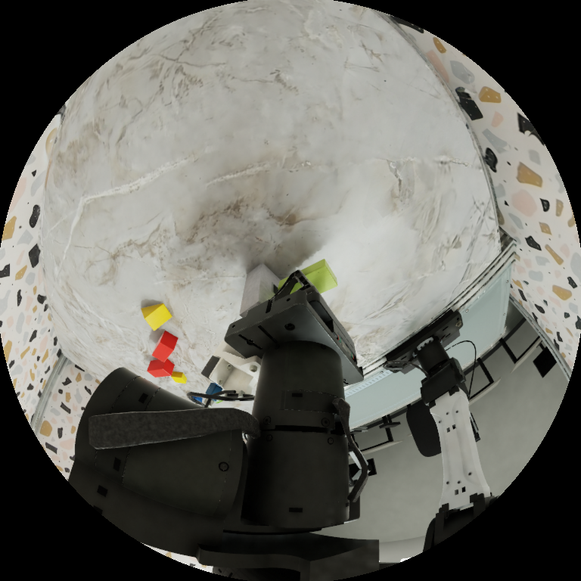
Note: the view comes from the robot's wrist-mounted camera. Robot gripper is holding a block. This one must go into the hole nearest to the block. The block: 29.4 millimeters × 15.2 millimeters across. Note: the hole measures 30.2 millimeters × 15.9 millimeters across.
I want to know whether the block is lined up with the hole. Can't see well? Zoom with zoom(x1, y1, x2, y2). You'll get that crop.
zoom(240, 240, 340, 340)
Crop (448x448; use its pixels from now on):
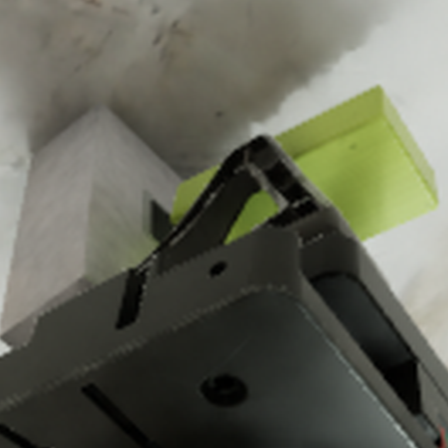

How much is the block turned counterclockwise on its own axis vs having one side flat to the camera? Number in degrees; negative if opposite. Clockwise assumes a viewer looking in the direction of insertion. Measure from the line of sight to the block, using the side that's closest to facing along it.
31

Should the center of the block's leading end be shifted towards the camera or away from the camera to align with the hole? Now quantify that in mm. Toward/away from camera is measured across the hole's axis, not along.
Can't tell exactly from this view: somewhere between 2.0 mm towards and 8.0 mm away. I'd look again from closer, or from another side.

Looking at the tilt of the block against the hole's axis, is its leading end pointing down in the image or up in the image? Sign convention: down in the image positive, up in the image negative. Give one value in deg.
-8

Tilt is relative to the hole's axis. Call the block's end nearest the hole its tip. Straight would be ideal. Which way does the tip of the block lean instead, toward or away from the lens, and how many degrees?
Away from the lens, 5°

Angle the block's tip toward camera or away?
toward

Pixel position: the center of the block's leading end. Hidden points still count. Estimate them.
(205,242)

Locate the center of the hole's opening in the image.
(190,251)

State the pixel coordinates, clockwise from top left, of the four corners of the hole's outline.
(150,197), (224,266), (229,305), (150,235)

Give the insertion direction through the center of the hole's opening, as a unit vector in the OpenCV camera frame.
[-0.78, 0.53, 0.33]

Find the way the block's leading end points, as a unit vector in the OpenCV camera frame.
[-0.83, 0.39, 0.40]

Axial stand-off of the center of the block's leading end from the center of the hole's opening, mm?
4.9 mm

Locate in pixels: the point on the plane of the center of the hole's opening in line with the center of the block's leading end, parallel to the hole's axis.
(190,252)
